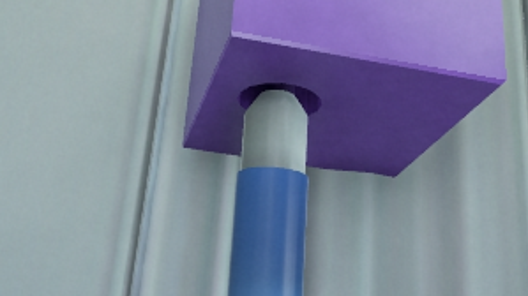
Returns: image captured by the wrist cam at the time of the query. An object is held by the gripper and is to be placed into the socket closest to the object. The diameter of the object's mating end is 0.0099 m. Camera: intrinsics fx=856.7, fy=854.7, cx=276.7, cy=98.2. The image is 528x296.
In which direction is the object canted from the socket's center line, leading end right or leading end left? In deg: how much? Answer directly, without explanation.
0 degrees
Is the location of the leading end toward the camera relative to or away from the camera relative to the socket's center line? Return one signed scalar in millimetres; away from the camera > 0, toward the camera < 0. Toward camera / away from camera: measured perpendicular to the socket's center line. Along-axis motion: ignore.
-6.4
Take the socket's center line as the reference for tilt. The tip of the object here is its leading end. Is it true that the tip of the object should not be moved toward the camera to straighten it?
Yes
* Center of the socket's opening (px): (279, 101)
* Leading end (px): (277, 95)
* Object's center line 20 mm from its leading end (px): (269, 233)
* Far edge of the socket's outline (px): (278, 119)
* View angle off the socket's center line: 65 degrees
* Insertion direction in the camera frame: [0.06, -0.90, 0.43]
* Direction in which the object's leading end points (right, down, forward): [0.06, -0.94, 0.34]
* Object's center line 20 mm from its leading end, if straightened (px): (268, 229)
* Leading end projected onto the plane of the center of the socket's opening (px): (278, 82)
